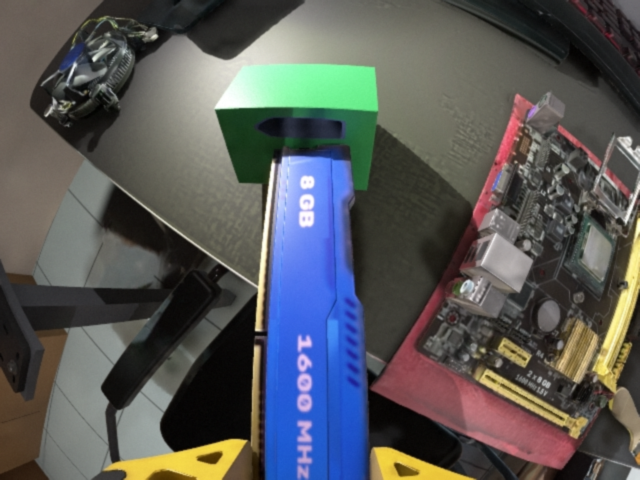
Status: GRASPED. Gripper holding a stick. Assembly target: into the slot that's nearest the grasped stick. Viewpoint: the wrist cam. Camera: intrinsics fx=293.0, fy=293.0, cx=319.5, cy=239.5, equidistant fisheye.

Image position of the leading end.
[311, 148]

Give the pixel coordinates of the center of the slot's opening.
[298, 127]

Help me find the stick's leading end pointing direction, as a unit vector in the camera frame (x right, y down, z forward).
[-0.01, -0.87, 0.49]

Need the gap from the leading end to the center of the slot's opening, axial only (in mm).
4

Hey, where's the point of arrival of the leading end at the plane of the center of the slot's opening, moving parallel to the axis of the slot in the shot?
[312, 143]

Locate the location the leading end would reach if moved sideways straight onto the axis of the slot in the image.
[297, 133]

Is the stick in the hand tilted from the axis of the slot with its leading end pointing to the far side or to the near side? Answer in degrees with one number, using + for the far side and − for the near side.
0

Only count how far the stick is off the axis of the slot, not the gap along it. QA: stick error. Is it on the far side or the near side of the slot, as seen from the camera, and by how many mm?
Far side, 7 mm

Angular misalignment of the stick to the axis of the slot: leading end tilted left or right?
left
